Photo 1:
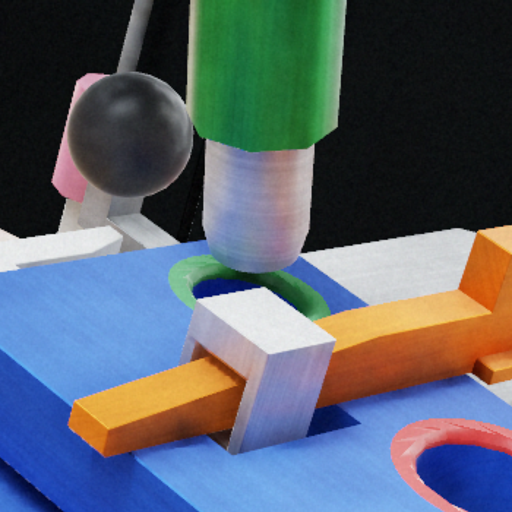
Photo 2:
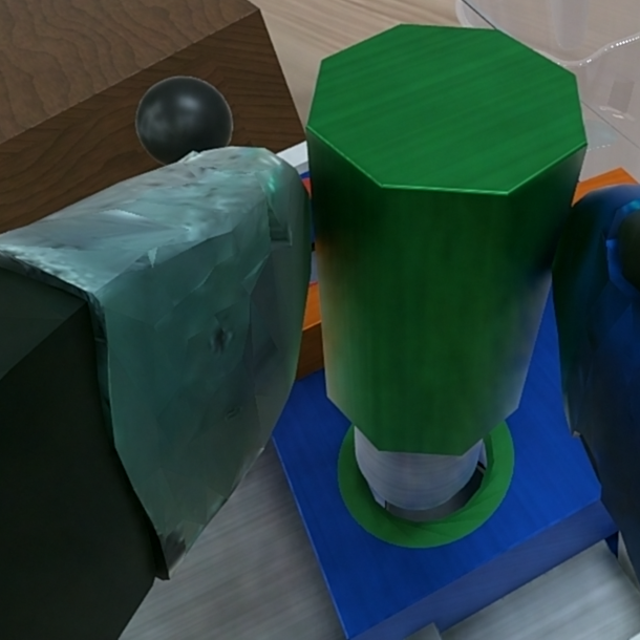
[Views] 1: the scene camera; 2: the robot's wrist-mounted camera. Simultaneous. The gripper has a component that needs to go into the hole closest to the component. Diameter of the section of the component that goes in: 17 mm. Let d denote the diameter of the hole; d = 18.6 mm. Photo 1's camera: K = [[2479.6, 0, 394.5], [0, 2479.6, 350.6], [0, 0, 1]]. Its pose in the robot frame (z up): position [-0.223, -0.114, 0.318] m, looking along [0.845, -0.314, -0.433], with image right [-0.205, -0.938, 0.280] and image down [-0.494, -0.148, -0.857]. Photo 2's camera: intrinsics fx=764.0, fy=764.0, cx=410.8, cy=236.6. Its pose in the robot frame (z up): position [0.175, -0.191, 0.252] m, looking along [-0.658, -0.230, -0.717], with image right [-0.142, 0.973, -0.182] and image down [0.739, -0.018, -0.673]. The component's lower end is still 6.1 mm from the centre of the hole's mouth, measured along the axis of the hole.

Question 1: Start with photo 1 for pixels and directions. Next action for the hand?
Tilt the component's top 11 degrees right and 5 degrees away from the camera, pivoting on its leading end. Move the component 1 mm right and 3 mm towards the camera. Then slide it straight in.
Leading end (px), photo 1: (254, 252)
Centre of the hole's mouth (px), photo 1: (249, 295)
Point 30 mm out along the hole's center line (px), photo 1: (299, 128)
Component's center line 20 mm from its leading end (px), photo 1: (260, 140)
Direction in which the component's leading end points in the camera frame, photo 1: [-0.08, 0.85, 0.51]
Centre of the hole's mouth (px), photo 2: (424, 457)
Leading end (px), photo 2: (415, 461)
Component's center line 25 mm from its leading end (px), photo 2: (424, 363)
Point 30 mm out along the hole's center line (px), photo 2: (383, 343)
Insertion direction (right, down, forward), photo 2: [0.18, 0.67, 0.72]
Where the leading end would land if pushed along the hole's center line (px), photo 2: (423, 480)
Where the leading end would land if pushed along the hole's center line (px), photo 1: (244, 284)
